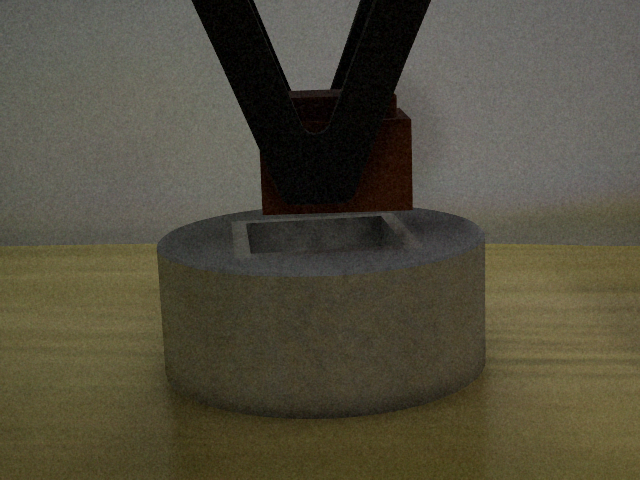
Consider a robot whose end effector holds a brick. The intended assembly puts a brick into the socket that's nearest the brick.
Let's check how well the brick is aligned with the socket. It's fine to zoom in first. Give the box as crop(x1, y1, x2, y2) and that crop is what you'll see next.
crop(170, 70, 470, 370)
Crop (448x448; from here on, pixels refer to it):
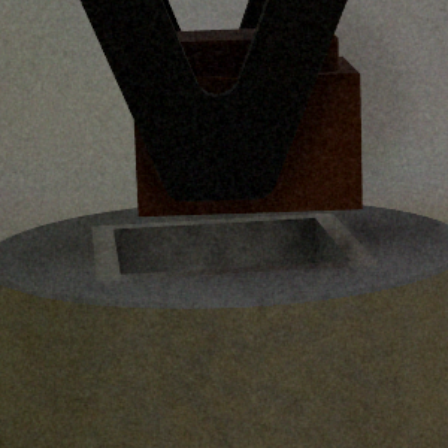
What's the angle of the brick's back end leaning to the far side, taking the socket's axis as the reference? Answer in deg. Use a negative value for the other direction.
0.9
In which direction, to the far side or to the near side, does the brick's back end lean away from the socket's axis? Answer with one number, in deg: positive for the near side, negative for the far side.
-0.9
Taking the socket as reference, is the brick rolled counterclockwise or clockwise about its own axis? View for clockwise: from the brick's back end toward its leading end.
Clockwise
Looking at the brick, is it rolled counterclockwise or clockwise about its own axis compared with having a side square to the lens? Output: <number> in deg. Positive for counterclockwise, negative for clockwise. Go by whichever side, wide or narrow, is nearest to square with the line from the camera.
0.6
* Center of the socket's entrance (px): (224, 244)
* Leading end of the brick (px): (248, 195)
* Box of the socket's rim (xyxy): [113, 217, 351, 274]
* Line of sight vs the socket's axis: 78.0°
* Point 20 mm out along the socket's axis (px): (219, 112)
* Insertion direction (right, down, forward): [0.04, 0.98, 0.21]
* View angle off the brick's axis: 80.7°
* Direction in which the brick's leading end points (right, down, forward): [0.03, 0.98, 0.20]
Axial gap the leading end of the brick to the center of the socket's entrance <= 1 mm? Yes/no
No
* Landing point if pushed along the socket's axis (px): (250, 240)
